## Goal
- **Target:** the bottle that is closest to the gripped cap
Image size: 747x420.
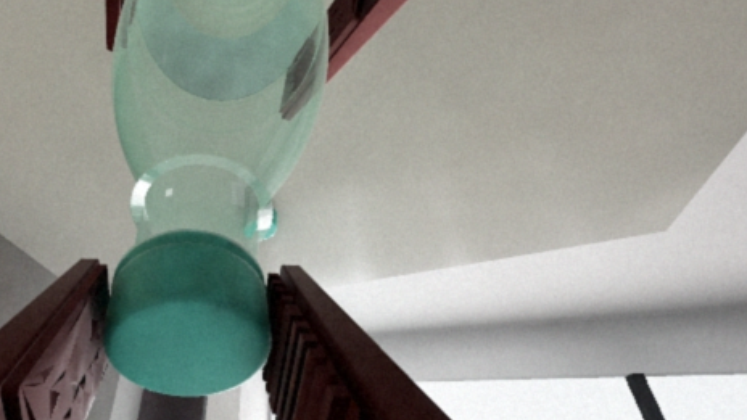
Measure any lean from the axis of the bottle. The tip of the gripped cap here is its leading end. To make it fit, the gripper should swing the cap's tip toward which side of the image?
Right
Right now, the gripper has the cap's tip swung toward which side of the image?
Left
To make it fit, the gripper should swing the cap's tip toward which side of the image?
Right
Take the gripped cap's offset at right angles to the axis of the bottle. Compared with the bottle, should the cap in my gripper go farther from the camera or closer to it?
It should go closer to the camera.
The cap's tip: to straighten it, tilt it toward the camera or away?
Toward, by 15°.
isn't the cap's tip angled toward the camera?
no
